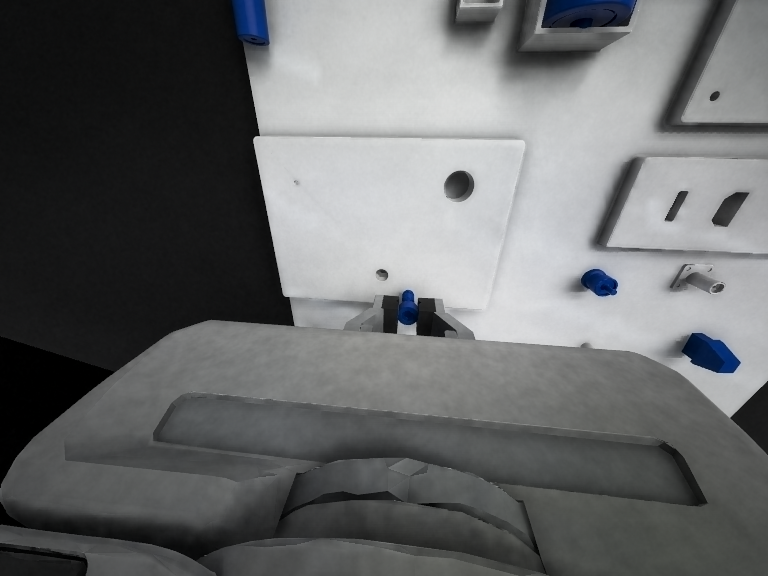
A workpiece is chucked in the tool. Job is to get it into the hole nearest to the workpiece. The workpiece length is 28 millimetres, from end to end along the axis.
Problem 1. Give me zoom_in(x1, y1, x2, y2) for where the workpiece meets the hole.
zoom_in(360, 240, 470, 350)
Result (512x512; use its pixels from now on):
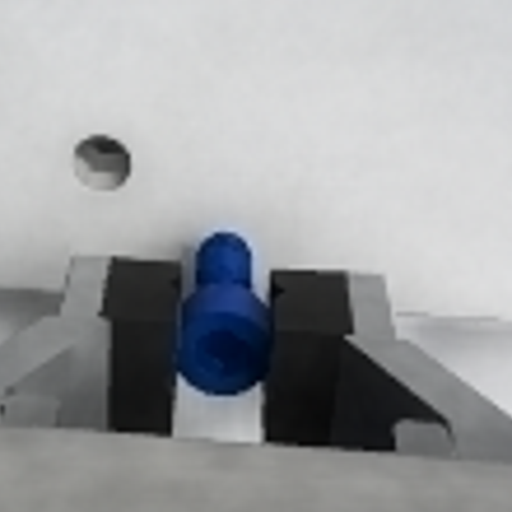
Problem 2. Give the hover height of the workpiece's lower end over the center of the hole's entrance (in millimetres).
6.0
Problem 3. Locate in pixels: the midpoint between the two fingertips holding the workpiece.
[223, 302]
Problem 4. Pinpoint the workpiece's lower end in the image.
[224, 256]
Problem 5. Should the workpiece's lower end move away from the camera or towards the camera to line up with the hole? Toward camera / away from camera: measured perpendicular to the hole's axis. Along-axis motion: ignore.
towards
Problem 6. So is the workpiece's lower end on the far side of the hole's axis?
yes
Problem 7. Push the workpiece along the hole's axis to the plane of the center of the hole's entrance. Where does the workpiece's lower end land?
[225, 237]
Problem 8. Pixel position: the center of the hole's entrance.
[100, 164]
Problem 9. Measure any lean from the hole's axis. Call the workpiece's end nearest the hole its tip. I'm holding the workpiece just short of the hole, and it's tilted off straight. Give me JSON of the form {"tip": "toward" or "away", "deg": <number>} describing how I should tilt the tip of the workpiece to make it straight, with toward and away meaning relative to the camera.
{"tip": "toward", "deg": 3}
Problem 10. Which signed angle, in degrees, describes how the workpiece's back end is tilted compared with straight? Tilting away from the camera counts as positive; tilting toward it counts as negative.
-3°
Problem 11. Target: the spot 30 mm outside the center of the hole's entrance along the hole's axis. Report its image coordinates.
[74, 264]
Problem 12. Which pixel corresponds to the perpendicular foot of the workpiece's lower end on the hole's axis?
[96, 182]
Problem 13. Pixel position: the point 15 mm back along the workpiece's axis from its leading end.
[223, 305]
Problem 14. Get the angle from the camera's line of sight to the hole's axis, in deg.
26
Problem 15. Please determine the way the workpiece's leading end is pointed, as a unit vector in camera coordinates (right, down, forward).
[0.10, -0.41, 0.91]
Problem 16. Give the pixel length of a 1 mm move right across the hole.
6.7
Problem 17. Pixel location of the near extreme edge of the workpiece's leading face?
[228, 232]
